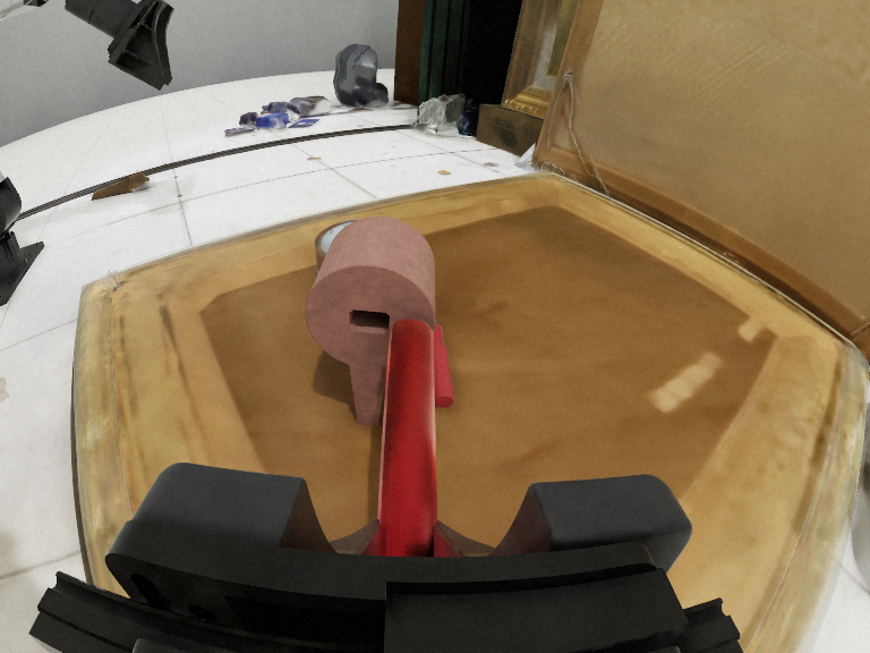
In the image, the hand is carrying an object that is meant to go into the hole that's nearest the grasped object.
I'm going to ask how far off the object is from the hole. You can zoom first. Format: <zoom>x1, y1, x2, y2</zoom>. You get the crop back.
<zoom>240, 250, 490, 500</zoom>
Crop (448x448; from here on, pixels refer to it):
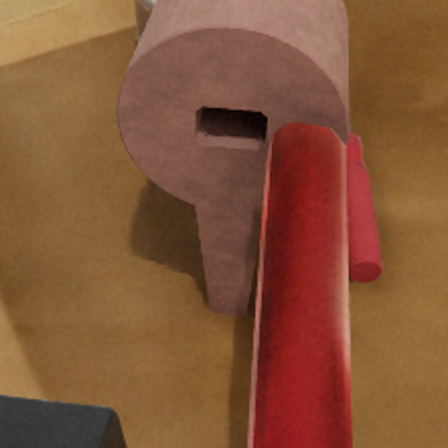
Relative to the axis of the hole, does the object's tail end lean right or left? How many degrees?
right, 1 degree
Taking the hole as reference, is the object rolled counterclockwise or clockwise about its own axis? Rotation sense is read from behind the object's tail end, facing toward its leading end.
clockwise
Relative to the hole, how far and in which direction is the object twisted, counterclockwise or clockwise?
It's twisted 7° clockwise.
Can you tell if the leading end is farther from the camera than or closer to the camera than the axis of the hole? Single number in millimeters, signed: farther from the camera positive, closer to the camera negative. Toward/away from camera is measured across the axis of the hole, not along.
-8.3
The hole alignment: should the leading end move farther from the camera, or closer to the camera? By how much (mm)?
farther, 8.3 mm
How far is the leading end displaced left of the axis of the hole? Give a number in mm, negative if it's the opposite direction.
-22.3
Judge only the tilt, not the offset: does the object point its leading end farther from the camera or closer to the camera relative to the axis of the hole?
closer
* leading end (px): [306, 136]
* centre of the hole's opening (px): [230, 128]
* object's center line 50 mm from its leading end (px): [300, 283]
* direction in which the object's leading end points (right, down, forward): [-0.01, -0.70, 0.71]
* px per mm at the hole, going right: 3.3
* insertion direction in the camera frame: [-0.01, -0.62, 0.79]
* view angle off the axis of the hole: 38 degrees
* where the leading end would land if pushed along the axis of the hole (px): [307, 116]
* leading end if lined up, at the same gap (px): [227, 149]
